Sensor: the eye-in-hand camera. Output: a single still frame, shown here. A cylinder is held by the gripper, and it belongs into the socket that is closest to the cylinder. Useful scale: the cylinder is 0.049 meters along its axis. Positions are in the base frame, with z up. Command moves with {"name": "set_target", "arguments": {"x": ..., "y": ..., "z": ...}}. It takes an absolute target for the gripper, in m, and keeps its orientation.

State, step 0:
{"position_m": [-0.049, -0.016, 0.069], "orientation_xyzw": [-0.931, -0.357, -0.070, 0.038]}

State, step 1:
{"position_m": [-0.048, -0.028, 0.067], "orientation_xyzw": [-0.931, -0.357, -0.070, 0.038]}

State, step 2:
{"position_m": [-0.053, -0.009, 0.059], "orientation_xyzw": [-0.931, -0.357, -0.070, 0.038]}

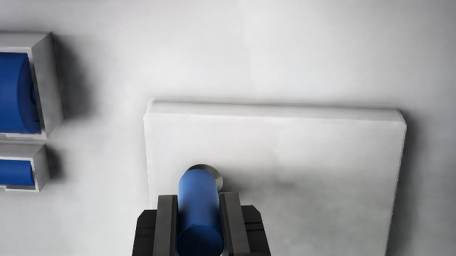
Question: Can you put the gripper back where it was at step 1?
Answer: {"name": "set_target", "arguments": {"x": -0.048, "y": -0.028, "z": 0.067}}
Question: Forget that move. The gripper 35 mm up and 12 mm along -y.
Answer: {"name": "set_target", "arguments": {"x": -0.053, "y": -0.021, "z": 0.094}}
